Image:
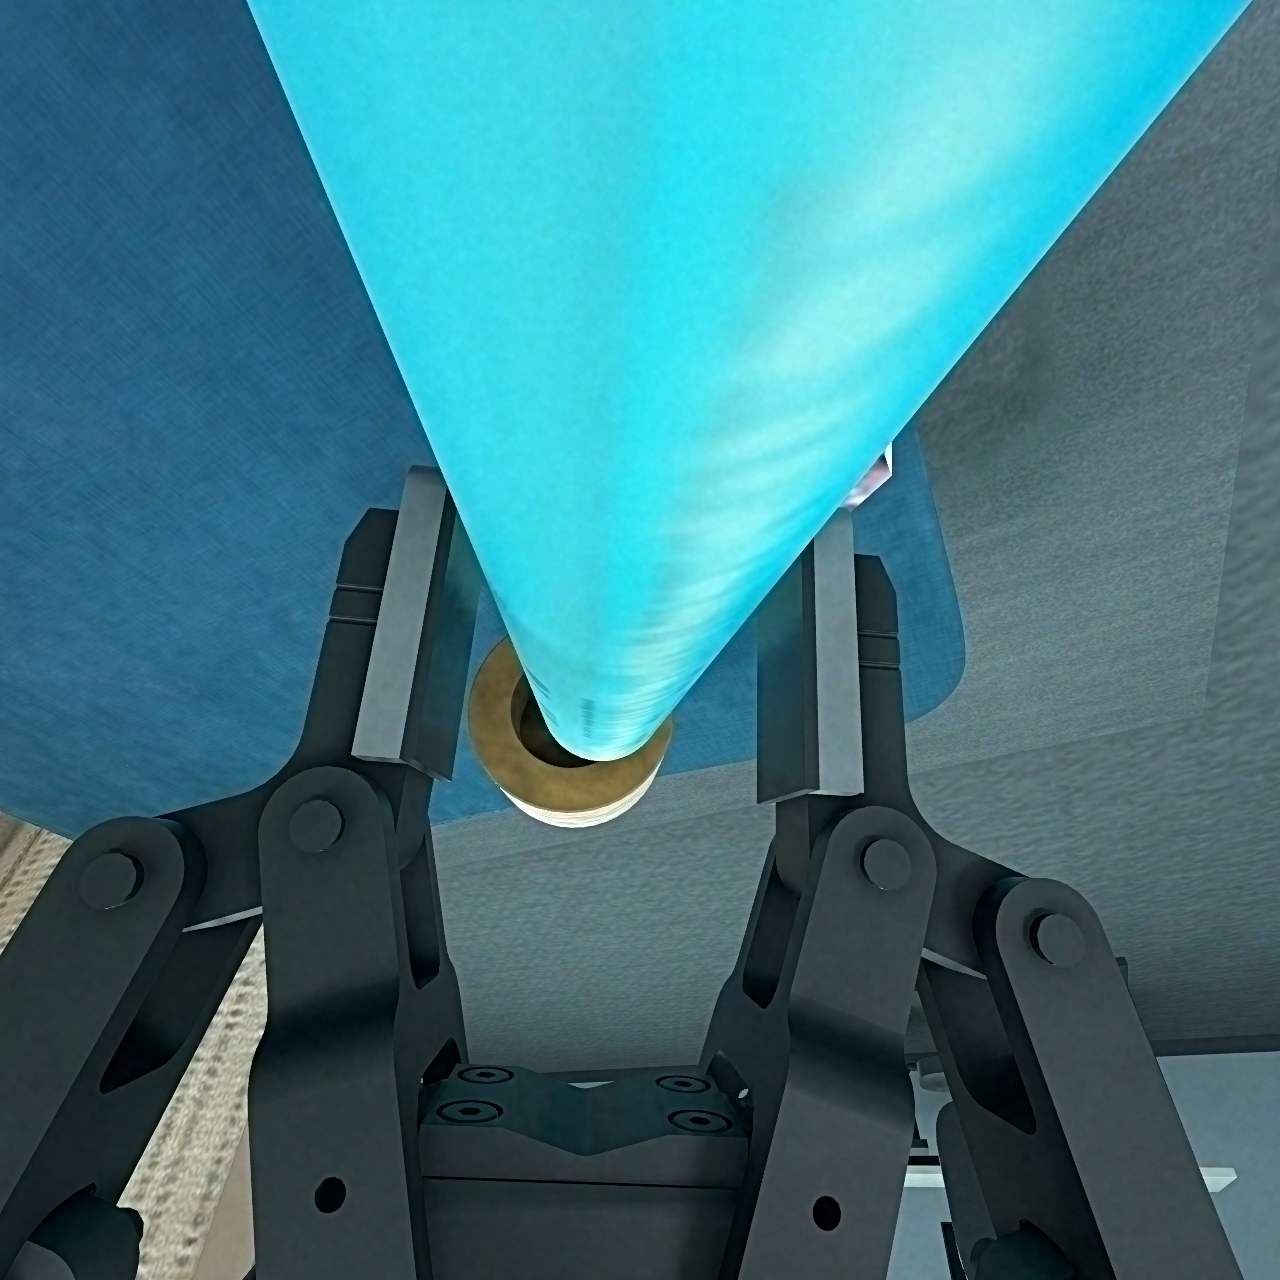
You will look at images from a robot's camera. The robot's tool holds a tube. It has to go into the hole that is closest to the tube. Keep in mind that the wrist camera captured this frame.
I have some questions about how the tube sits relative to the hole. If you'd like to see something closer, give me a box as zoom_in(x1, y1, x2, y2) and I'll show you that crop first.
zoom_in(280, 310, 840, 870)
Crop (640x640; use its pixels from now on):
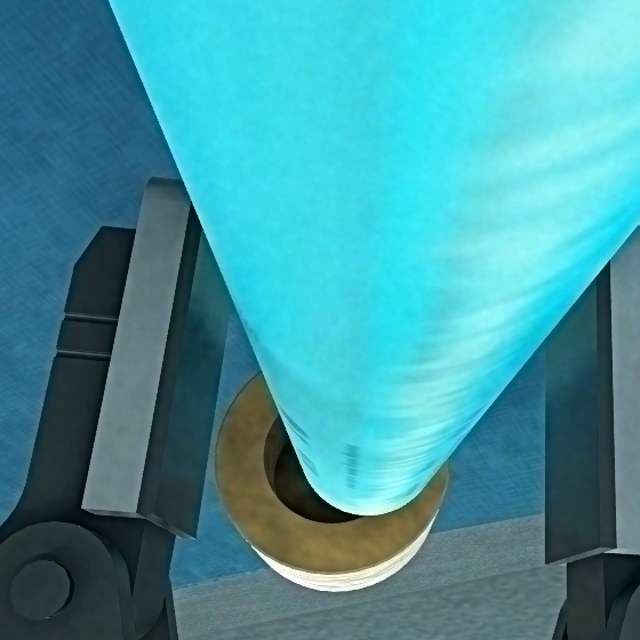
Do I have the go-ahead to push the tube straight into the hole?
Not yet. Swing the tube's back end 6° away from the camera, pivoting on its leading end. Shift the tube 10.9 mm left and 2.0 mm away from the camera. Then slide it straight in.
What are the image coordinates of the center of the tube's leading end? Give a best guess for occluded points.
(368, 447)
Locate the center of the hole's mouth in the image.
(333, 453)
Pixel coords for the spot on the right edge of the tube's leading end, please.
(435, 442)
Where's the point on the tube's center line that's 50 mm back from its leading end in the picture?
(373, 414)
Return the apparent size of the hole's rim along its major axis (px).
140 px
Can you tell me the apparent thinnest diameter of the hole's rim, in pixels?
134 px
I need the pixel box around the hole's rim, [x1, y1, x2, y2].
[263, 388, 403, 523]
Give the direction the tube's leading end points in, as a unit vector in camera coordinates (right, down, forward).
[-0.08, 0.25, 0.97]
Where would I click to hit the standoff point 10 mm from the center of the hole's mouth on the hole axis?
(332, 445)
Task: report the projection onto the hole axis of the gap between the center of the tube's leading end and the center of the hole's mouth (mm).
11.3 mm
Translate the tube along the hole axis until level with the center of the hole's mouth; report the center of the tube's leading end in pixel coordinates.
(368, 456)
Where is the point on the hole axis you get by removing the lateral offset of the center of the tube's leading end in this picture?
(332, 444)
